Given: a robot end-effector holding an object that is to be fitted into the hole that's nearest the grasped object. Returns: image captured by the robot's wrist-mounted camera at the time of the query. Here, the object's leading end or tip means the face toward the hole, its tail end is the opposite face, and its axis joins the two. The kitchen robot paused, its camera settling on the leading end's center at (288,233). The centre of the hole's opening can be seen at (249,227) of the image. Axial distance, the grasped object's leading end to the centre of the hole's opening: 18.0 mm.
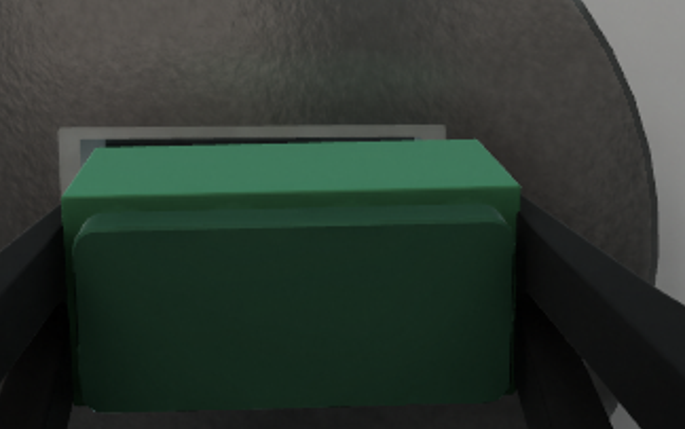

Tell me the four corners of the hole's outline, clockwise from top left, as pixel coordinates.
(79,139), (422,136), (426,320), (86,313)
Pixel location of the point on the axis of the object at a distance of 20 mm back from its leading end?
(293,302)
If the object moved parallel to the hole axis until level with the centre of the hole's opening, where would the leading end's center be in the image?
(295,196)
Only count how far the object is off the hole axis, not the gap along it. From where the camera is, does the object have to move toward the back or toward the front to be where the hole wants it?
back
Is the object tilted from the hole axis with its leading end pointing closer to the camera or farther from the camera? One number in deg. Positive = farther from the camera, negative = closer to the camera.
-2.9
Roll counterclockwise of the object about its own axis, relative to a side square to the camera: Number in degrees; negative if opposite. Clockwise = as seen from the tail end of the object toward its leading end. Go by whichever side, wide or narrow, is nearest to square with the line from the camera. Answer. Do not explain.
-3.5
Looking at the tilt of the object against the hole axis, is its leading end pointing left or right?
Left
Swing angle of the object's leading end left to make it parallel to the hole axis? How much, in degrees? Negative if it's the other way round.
-7.6
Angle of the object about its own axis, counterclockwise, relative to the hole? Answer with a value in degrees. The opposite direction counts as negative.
-1.0
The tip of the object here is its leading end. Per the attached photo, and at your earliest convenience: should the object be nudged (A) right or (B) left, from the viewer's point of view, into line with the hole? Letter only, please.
B
